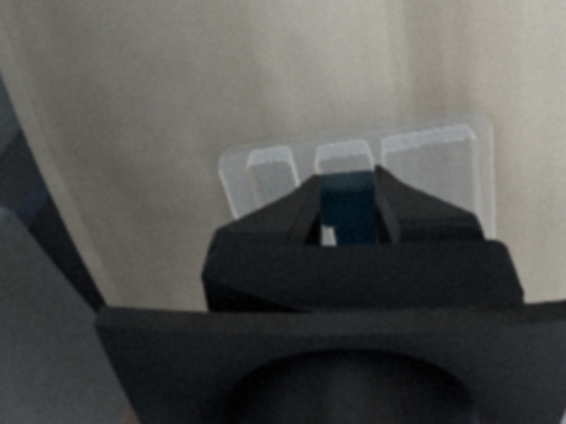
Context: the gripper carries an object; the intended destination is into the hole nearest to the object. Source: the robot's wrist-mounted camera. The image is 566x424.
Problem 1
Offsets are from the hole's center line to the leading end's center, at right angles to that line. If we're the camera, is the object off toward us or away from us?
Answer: toward us

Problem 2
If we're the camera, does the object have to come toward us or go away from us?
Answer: away from us

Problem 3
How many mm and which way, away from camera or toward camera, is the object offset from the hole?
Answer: 2.3 mm toward the camera.

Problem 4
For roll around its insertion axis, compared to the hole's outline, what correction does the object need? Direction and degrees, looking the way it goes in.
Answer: Counterclockwise 6°

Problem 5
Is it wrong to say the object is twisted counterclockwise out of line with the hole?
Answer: Yes

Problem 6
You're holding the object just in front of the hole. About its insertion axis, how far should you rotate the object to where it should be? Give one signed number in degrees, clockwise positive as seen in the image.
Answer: -6°

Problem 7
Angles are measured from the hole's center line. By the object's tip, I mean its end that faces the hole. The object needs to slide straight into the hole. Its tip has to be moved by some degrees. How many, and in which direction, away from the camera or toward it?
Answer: 9 degrees, away from the camera.

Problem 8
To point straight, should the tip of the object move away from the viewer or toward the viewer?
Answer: away
